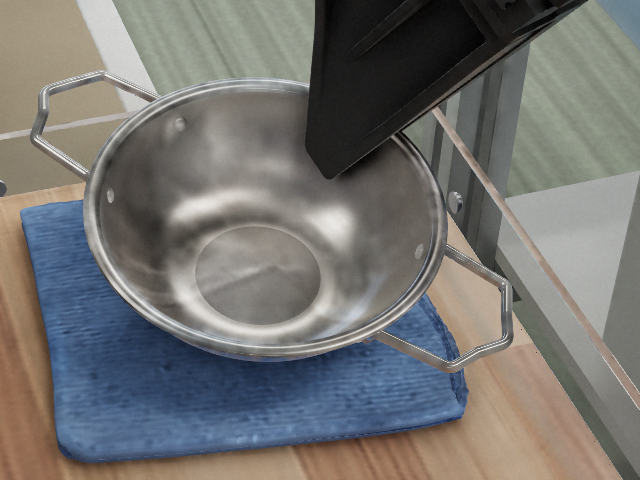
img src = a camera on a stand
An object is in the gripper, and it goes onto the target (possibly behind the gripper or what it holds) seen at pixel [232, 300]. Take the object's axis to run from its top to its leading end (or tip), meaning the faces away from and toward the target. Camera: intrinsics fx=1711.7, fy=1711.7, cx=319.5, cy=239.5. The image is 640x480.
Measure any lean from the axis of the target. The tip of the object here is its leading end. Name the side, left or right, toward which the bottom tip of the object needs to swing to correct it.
right
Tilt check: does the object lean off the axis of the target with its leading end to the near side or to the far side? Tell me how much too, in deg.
far side, 9.0°
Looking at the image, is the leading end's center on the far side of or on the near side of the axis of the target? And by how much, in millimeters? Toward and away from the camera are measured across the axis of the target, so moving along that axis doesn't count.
near side, 0.3 mm
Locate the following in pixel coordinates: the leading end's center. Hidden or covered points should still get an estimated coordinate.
(257, 275)
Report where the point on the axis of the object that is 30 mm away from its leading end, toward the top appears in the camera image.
(265, 205)
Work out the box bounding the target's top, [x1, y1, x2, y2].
[19, 166, 470, 465]
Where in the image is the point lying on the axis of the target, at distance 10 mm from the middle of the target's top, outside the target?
(233, 274)
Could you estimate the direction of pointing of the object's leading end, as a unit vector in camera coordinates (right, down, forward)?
[-0.10, 0.64, 0.76]
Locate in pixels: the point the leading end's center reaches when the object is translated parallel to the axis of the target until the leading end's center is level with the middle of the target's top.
(256, 302)
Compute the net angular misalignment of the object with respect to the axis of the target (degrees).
9.3°
